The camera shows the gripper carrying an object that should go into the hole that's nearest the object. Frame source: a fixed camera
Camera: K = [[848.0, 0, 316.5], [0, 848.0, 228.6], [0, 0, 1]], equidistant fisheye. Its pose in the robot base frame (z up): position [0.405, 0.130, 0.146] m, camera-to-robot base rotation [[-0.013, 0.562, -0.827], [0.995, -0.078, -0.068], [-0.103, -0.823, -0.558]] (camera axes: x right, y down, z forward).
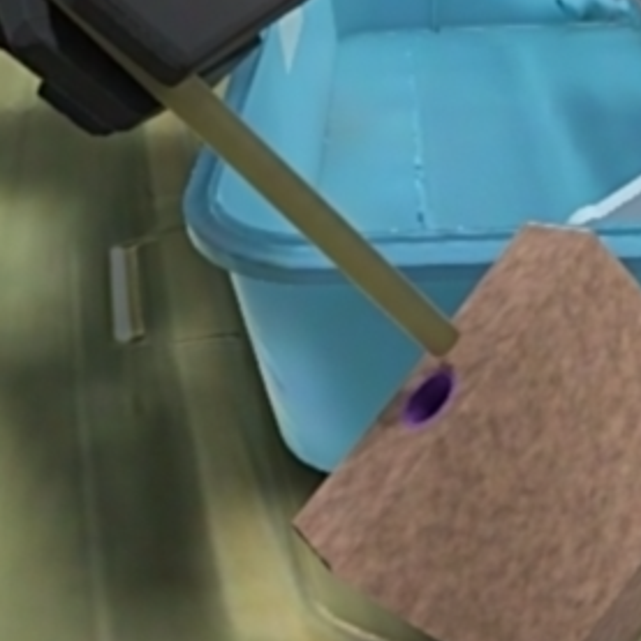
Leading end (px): (445, 342)
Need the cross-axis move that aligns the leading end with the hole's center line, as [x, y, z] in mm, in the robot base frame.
[2.7, -4.6, -3.4]
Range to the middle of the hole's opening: 10.3 cm
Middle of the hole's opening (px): (429, 398)
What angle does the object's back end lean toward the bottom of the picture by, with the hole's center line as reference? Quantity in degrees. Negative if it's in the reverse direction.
0
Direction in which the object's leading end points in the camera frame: [0.69, 0.64, 0.33]
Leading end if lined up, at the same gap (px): (409, 381)
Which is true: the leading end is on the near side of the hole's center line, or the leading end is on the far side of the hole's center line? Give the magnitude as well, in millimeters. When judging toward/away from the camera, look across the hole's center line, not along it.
Near side, 0.2 mm
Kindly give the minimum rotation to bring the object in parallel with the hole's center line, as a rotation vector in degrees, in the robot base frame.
[1, 0, 0]
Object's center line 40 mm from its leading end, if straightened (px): (193, 111)
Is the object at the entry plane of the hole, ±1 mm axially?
No
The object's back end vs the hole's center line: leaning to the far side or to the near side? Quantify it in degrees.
Near side, 1°
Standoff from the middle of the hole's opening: 3.6 mm
